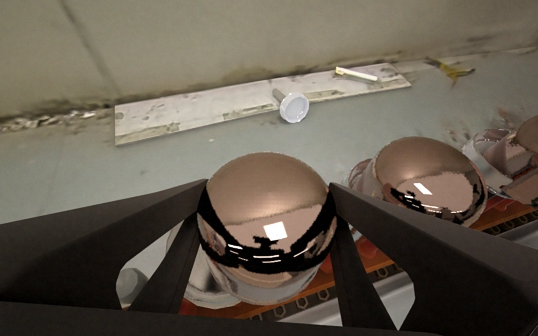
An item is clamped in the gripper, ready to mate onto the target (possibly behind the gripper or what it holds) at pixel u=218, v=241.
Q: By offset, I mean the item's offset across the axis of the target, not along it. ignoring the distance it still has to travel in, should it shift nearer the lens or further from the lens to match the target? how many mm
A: further from the lens, 4.3 mm
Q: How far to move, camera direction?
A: 4.3 mm away from the camera.
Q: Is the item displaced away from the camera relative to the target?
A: No
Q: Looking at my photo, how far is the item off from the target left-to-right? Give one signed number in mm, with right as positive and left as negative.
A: +21.7 mm
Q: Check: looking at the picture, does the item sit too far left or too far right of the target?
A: Too far right
